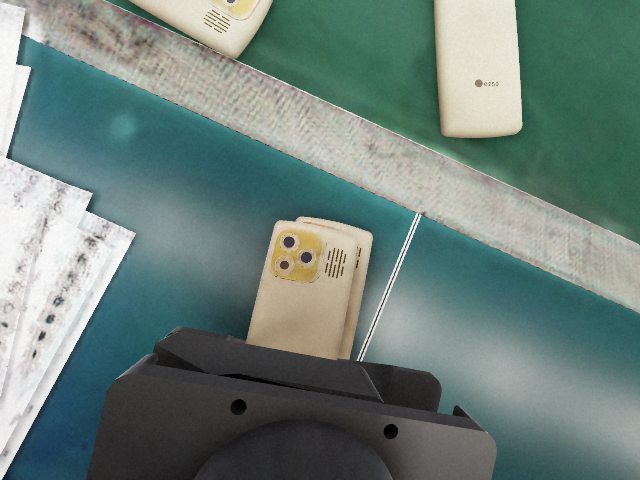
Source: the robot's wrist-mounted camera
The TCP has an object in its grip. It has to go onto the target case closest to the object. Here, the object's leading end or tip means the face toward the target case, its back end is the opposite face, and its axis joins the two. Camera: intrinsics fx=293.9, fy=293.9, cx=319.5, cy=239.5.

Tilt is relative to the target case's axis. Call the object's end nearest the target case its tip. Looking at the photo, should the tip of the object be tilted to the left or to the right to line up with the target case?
To the right.

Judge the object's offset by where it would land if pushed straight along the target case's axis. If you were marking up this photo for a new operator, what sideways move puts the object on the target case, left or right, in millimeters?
Right, 10.3 mm

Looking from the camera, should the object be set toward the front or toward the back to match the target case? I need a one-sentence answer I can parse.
It should be set toward the front.

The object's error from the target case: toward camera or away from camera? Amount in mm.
Away from camera, 5.3 mm.
